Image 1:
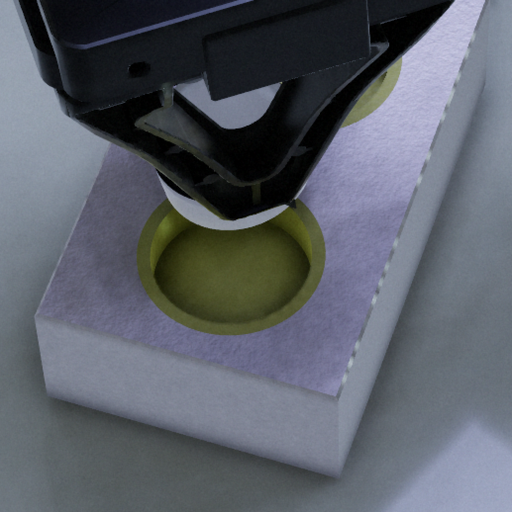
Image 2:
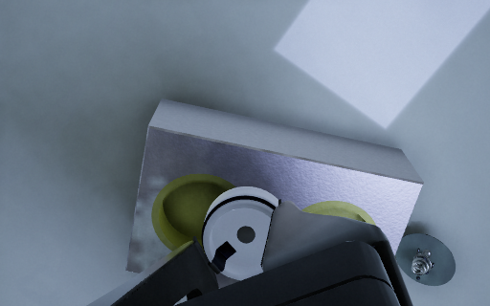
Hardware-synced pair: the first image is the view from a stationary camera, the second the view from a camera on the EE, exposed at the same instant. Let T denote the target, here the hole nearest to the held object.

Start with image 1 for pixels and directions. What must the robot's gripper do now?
Tilt the held object's back end 11° right, pivoting on its leading end. Move the held object 2.1 mm left and 14.9 mm to the near side. Then push it straight in.
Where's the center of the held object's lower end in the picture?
(237,165)
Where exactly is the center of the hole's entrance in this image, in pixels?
(230,254)
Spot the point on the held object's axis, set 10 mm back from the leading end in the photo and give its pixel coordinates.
(225,134)
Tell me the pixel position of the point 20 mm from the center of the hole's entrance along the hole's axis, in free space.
(227,190)
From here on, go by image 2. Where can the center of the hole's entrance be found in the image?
(201,218)
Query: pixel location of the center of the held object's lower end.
(247,226)
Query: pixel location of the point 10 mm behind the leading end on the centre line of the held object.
(245,238)
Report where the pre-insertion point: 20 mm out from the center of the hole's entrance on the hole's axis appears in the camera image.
(195,253)
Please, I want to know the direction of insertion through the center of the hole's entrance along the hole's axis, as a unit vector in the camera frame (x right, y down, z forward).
[0.01, -0.40, 0.92]
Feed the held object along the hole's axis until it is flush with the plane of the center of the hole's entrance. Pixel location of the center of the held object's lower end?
(247,217)
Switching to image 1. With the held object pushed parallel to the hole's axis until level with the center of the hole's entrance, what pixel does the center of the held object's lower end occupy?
(238,182)
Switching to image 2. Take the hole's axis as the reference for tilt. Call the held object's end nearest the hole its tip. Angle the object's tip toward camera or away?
toward
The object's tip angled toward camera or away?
away
